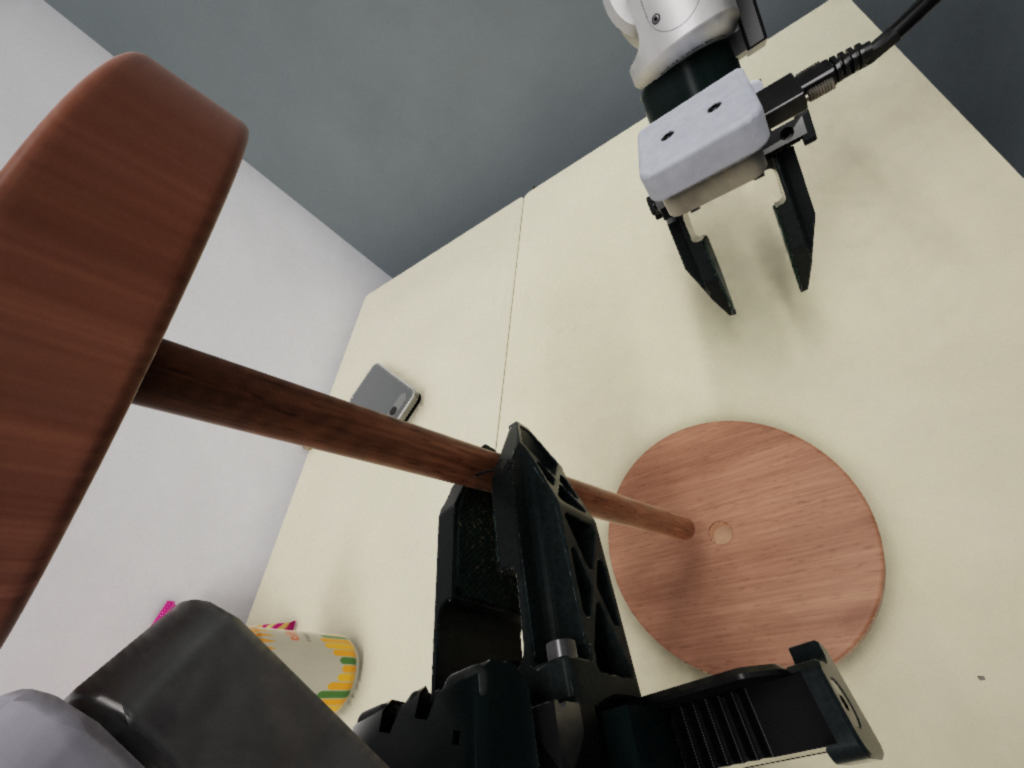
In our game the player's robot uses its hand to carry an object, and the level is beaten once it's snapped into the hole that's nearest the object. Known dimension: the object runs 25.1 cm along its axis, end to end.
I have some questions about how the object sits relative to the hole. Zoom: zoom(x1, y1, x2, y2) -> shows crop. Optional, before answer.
zoom(650, 480, 750, 580)
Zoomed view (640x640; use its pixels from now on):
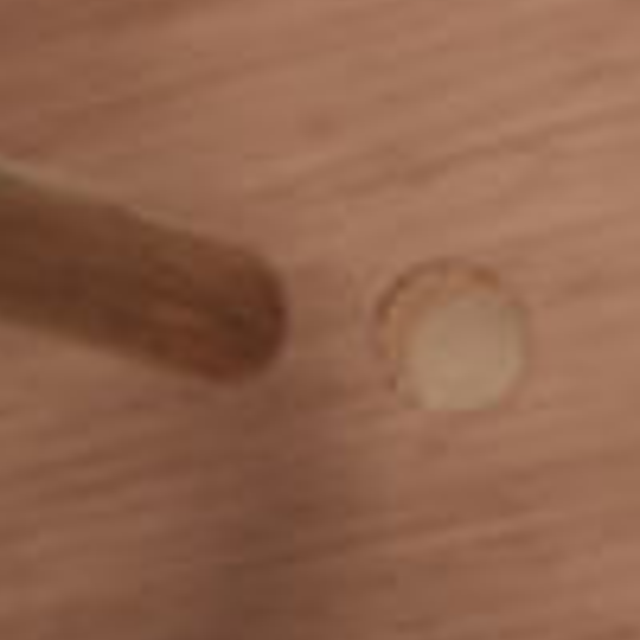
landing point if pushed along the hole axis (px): (351, 405)
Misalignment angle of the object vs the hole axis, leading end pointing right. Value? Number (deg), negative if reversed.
5
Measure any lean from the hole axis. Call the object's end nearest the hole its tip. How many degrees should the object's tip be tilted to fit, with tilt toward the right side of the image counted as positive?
-5°
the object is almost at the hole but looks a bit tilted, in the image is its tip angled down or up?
its tip is angled up.
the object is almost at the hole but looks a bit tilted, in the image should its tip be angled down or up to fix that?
its tip should be angled down.
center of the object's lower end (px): (219, 310)
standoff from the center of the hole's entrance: 36 mm
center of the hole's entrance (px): (449, 337)
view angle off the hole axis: 19°
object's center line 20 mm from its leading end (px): (121, 282)
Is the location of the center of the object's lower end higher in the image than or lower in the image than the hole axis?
lower
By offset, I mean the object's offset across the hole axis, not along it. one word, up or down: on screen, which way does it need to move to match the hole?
up
